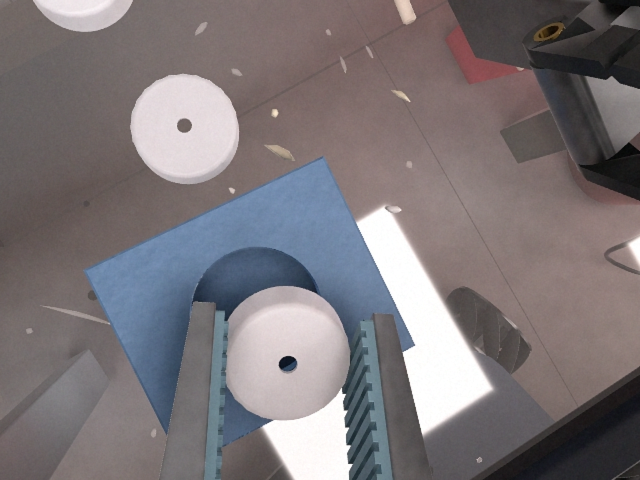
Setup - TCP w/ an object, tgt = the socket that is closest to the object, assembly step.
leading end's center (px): (283,345)
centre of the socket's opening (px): (257,313)
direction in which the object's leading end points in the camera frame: [-0.14, -0.23, 0.96]
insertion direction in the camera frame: [-0.13, 0.02, 0.99]

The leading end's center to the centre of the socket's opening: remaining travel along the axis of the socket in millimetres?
Can't tell exactly when looking along the axis: about 5 to 23 mm. A side view would settle it.
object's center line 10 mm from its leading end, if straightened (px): (286,351)
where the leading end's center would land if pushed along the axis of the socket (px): (280,339)

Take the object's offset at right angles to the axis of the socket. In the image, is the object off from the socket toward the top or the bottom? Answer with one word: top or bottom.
bottom

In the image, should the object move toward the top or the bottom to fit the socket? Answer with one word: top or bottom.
top

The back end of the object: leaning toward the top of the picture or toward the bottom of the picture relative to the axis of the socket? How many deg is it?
14° down

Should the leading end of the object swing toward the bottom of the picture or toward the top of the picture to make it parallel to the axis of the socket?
down
